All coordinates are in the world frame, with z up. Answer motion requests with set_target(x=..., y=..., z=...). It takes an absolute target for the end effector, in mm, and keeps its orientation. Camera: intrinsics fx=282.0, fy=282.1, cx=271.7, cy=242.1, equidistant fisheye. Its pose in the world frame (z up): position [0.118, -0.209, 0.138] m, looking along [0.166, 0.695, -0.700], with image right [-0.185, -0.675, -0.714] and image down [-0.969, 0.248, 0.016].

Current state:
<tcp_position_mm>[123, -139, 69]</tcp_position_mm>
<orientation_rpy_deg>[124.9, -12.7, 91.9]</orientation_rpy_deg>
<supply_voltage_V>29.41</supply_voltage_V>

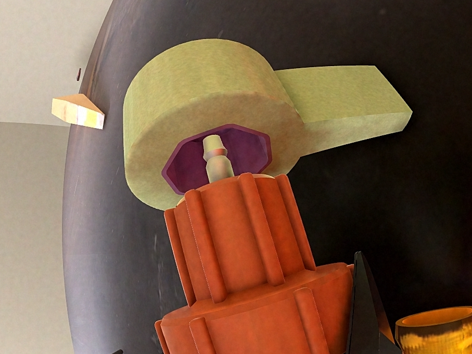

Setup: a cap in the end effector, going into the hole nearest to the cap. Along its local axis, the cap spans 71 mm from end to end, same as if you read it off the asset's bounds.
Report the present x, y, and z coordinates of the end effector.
[123, -139, 69]

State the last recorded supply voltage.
29.41 V

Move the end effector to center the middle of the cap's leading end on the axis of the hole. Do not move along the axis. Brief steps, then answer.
Now at [123, -139, 69]
Move by [-3, 15, -14]
x: 123 - 3 = 120
y: -139 + 15 = -124
z: 69 - 14 = 55
=> set_target(x=120, y=-124, z=55)
